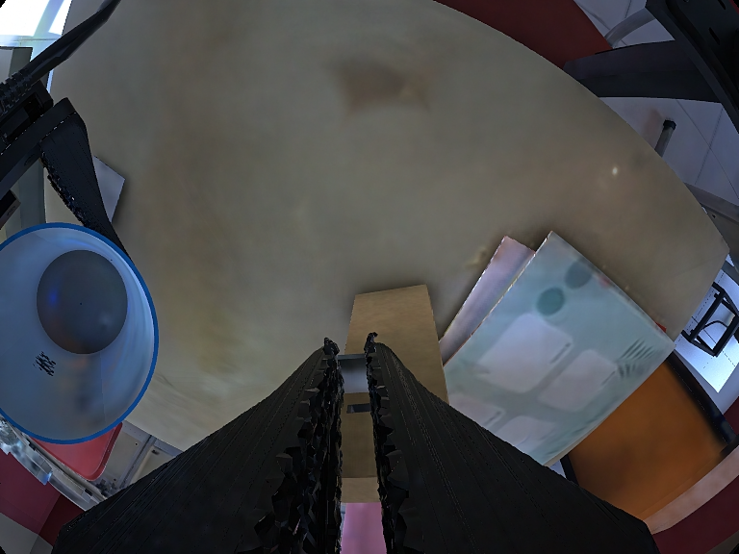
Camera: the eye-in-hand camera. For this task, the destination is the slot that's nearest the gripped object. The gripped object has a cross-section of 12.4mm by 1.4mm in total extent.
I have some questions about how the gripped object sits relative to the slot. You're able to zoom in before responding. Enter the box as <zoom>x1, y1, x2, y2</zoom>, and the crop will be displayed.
<zoom>270, 280, 440, 450</zoom>
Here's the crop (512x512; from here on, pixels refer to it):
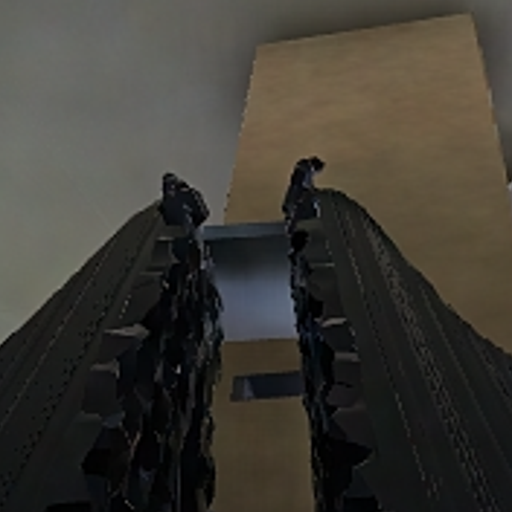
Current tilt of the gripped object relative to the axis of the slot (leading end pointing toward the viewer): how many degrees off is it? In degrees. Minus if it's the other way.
-27
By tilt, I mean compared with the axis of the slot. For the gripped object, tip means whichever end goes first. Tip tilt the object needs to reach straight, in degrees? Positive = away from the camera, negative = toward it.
-27°
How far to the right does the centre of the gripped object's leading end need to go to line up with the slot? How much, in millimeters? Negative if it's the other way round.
1
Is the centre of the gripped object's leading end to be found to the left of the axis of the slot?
Yes
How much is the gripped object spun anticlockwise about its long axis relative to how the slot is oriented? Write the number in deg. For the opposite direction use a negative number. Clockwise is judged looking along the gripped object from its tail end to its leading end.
5
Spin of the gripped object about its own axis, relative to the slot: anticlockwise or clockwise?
Anticlockwise
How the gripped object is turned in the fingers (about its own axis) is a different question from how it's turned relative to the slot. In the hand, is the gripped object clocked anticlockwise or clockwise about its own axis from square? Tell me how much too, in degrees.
Anticlockwise, 1°
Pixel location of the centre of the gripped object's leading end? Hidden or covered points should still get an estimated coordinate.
(270, 333)
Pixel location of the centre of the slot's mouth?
(300, 383)
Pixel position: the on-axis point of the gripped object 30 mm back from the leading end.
(251, 234)
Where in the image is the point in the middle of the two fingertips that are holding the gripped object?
(253, 238)
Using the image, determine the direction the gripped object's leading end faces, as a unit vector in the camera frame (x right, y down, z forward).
[0.03, 0.62, 0.79]
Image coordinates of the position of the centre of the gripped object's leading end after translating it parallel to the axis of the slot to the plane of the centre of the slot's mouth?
(288, 385)
